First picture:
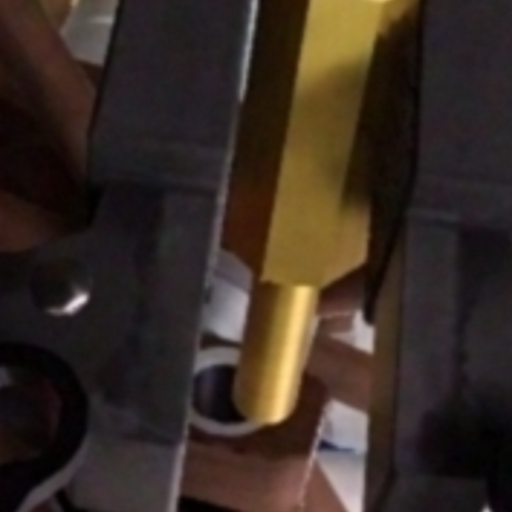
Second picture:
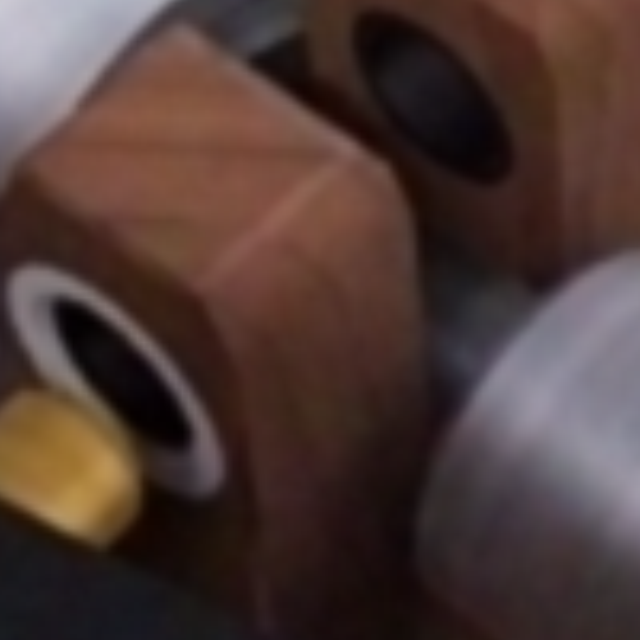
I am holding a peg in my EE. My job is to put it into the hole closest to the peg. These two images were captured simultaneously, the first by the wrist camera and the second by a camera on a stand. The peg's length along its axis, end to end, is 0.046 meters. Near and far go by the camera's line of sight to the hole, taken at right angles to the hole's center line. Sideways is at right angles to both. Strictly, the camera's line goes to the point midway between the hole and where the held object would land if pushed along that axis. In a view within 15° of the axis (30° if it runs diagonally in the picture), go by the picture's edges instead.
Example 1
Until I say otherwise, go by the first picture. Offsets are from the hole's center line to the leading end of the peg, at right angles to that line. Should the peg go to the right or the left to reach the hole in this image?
The left
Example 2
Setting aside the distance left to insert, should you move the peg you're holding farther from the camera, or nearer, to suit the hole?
Farther
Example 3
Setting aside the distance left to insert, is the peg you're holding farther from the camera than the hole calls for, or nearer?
Nearer
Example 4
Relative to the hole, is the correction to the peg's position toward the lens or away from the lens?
Away from the lens
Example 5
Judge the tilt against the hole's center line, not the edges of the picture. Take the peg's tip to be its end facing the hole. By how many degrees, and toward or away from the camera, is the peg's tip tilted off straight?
2 degrees, away from the camera.
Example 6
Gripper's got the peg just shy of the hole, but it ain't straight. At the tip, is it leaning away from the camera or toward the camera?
Away
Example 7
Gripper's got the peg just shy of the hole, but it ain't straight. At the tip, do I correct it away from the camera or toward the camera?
Toward
